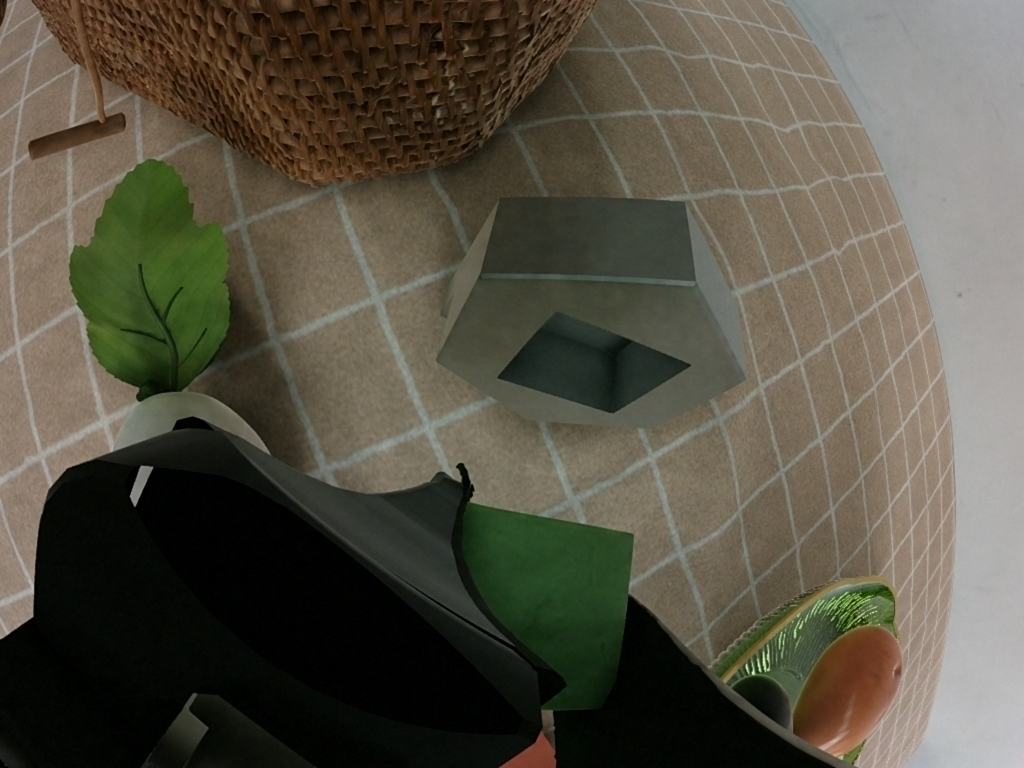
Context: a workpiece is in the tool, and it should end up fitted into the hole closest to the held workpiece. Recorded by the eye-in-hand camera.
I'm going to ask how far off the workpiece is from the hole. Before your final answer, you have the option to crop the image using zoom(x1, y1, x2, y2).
zoom(220, 170, 760, 710)
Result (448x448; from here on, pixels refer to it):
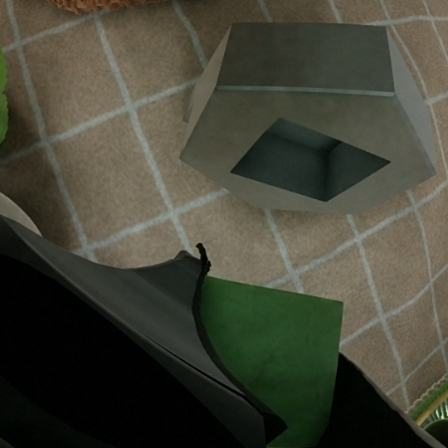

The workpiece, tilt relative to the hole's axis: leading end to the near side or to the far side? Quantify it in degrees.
0°

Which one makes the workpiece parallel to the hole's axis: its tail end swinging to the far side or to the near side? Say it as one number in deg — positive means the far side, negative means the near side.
0

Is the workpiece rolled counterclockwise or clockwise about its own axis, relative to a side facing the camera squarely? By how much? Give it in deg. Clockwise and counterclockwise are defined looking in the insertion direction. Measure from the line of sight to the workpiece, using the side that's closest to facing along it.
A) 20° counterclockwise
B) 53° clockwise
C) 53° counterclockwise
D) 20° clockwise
D

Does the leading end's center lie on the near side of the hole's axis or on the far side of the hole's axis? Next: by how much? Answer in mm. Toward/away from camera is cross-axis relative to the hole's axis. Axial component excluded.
7 mm to the near side

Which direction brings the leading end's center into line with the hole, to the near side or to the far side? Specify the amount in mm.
7 mm to the far side

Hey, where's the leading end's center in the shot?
[245, 292]

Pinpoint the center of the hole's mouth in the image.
[306, 167]

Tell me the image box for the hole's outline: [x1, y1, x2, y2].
[229, 116, 392, 202]

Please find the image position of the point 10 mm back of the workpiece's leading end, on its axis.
[239, 333]

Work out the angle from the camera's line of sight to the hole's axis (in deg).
61

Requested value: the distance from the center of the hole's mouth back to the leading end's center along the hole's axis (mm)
40

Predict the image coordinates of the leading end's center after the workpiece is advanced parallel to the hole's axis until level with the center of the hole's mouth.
[266, 151]

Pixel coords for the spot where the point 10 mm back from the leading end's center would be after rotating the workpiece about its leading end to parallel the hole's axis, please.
[239, 333]
